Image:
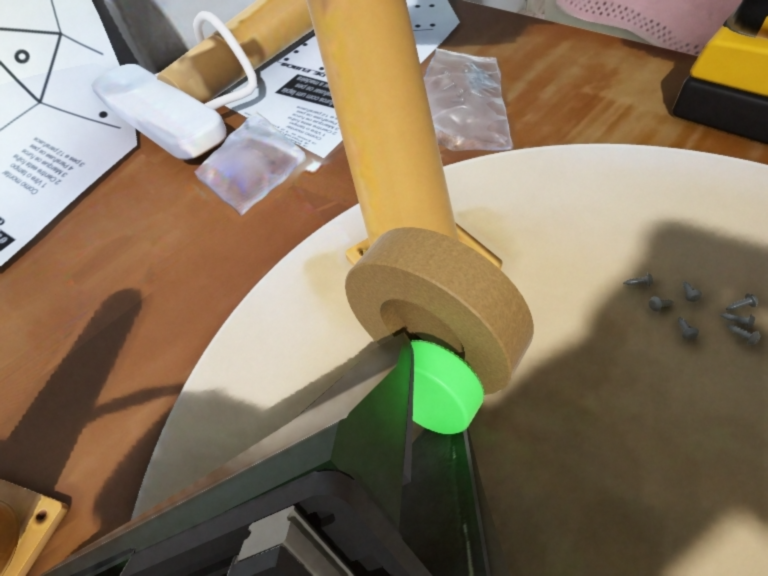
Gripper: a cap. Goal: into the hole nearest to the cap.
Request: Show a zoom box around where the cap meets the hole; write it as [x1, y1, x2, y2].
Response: [340, 200, 590, 450]
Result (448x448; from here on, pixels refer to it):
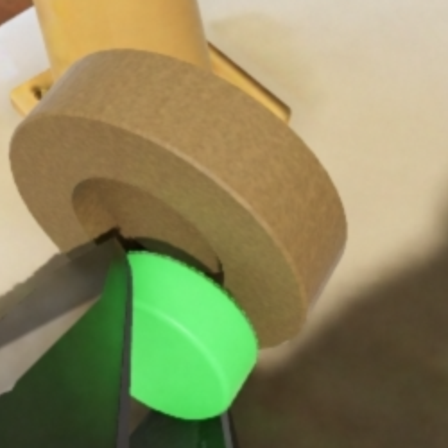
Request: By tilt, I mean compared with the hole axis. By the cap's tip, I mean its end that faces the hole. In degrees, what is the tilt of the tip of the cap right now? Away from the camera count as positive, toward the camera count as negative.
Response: +8°
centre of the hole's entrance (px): x=145, y=240
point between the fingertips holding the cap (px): x=114, y=345
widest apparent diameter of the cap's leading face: 177 px
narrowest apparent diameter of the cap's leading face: 90 px
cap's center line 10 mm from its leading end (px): x=152, y=354
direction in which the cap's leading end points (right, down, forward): [0.55, -0.61, 0.58]
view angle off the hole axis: 64 degrees
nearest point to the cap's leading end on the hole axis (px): x=123, y=272
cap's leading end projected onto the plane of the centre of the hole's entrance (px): x=199, y=283
